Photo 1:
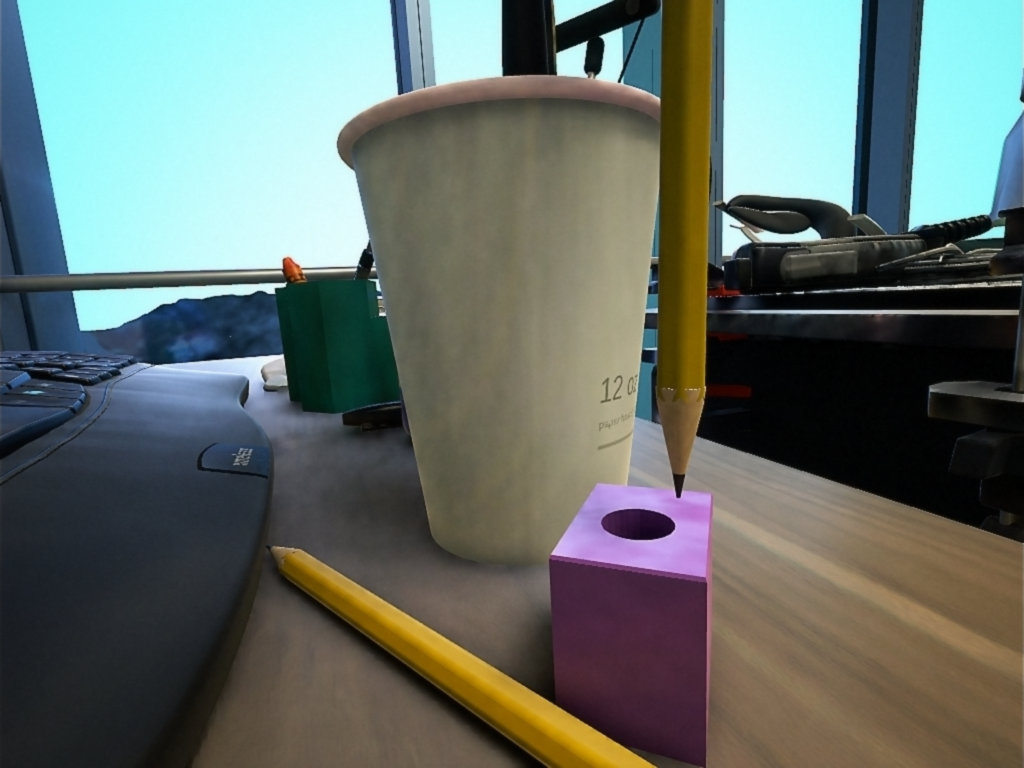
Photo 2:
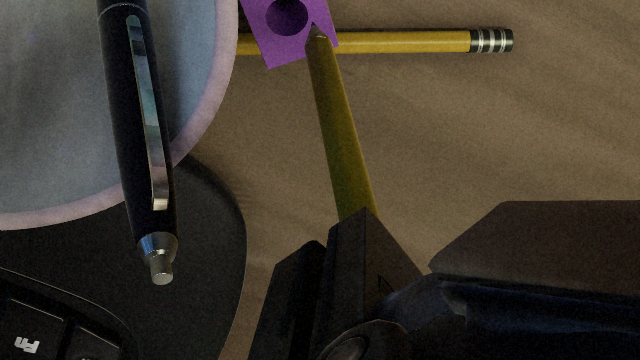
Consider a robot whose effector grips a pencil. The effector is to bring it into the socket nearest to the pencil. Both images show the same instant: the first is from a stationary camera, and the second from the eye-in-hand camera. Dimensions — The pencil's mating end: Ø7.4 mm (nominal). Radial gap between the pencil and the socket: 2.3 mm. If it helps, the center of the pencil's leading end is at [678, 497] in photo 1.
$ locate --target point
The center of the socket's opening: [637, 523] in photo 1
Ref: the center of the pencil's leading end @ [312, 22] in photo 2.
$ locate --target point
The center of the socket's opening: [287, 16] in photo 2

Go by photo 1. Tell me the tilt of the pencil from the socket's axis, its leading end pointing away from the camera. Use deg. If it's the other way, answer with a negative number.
-4

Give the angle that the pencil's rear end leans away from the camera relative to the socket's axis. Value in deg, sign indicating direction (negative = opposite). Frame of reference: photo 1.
4

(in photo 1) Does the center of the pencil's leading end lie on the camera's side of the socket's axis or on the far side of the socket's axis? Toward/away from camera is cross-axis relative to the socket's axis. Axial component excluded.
Camera's side

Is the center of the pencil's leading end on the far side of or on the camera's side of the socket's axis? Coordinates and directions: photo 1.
Camera's side

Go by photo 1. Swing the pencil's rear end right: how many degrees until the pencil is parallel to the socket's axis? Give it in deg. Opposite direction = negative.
-1
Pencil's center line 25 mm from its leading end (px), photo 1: [681, 337]
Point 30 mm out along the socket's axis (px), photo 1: [634, 343]
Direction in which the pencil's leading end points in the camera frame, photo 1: [0.02, 0.99, 0.10]
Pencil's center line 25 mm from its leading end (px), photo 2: [322, 62]
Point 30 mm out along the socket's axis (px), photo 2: [296, 71]
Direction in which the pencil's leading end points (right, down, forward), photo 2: [-0.10, -0.57, 0.82]
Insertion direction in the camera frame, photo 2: [-0.11, -0.62, 0.77]
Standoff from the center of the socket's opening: 6 mm
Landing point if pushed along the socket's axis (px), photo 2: [310, 13]
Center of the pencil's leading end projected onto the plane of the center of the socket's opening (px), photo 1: [678, 531]
